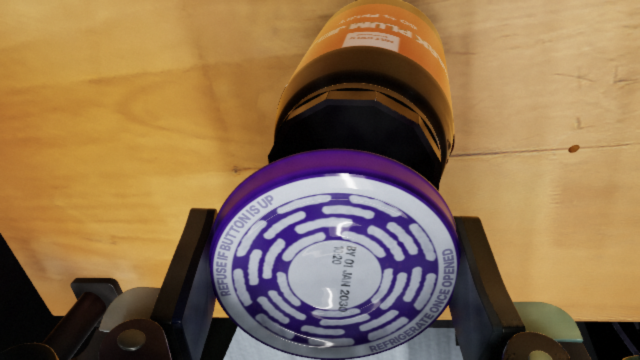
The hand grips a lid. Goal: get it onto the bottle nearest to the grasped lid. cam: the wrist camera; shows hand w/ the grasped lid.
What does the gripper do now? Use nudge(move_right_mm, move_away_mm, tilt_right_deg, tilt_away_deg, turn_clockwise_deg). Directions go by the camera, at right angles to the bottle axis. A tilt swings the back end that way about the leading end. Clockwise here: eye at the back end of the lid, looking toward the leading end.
nudge(0.2, -0.5, -10, 2, 0)
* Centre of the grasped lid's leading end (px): (334, 255)
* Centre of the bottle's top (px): (352, 179)
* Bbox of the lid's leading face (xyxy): [211, 147, 456, 337]
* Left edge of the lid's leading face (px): (211, 240)
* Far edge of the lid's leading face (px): (315, 336)
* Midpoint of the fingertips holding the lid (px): (334, 220)
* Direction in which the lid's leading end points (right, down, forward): [0.00, -0.53, 0.85]
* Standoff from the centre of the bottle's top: 39.1 mm
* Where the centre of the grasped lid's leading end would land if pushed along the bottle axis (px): (351, 180)
